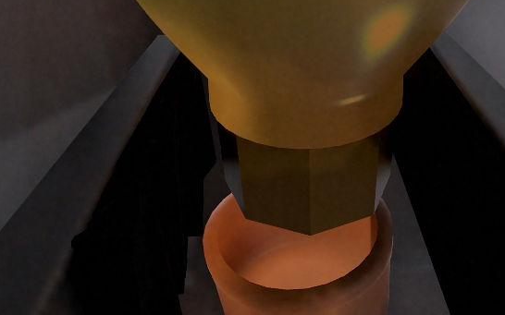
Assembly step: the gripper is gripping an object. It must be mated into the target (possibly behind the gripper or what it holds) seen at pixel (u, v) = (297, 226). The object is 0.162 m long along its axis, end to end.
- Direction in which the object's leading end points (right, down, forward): [0.03, 0.80, 0.61]
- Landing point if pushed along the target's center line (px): (312, 218)
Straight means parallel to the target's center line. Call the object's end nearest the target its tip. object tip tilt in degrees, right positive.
-4
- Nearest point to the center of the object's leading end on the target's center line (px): (291, 185)
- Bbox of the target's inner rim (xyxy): [218, 177, 377, 289]
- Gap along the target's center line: 8.7 mm
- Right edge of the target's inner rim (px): (377, 216)
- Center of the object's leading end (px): (307, 177)
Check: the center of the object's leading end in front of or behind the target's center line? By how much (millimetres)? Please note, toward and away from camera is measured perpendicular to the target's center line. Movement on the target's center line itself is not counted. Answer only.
Behind, 1.4 mm
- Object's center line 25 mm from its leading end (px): (305, 26)
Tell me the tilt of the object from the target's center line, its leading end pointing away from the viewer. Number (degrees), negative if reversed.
1
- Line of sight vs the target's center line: 47 degrees
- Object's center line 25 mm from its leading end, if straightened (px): (291, 26)
